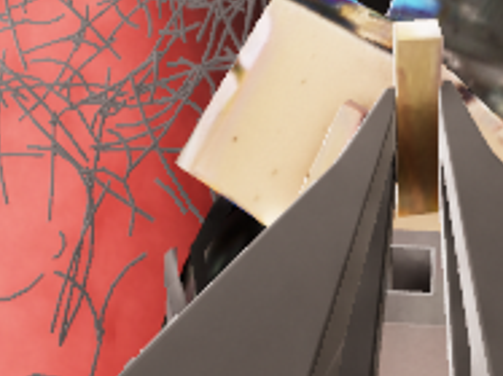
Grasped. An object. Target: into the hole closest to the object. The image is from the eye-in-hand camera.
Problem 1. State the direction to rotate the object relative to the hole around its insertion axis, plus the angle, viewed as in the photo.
clockwise, 10°
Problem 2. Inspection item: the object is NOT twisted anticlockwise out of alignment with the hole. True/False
False
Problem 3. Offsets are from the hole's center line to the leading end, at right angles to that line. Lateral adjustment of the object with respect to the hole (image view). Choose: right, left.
Left
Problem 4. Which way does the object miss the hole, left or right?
right
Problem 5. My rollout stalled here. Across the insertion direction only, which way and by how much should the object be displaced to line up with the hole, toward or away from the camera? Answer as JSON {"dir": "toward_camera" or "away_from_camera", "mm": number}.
{"dir": "toward_camera", "mm": 5.9}
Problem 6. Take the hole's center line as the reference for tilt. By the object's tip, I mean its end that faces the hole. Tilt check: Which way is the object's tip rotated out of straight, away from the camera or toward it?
The tip is rotated 6° toward the camera.
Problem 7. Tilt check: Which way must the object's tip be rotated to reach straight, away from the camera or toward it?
The tip must be rotated 6° away from the camera.
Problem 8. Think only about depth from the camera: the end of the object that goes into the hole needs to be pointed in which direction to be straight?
Away from the camera
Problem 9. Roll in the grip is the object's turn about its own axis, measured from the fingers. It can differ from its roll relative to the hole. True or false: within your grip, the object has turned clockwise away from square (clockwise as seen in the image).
False
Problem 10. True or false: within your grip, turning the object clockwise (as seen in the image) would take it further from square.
False
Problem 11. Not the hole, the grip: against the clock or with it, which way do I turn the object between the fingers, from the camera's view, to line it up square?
with
